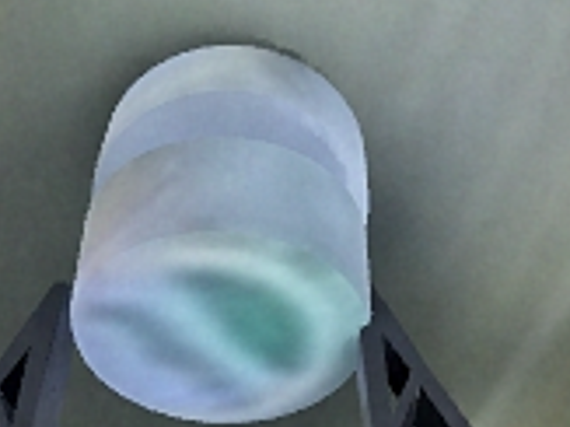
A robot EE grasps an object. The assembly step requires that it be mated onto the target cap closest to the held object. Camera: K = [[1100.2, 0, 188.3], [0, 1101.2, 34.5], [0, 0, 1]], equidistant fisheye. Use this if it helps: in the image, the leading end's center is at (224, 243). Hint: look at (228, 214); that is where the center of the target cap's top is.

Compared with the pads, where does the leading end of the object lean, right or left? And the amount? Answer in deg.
right, 1°
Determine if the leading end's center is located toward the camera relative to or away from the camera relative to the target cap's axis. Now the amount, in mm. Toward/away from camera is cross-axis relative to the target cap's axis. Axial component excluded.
toward, 0.3 mm
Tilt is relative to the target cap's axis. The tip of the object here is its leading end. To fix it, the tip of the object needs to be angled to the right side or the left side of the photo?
It needs to be angled to the right side.
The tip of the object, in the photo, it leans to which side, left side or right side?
left
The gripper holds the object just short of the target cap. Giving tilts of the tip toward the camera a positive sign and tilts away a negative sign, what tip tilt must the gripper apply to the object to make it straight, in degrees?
-10°
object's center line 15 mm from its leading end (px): (219, 341)
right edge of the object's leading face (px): (363, 252)
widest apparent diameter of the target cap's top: 274 px
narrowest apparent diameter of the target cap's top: 230 px
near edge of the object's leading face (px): (237, 135)
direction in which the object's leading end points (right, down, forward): [0.06, -0.56, 0.83]
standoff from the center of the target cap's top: 6.5 mm
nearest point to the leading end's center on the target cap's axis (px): (225, 245)
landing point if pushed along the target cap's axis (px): (228, 212)
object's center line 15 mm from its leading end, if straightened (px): (216, 323)
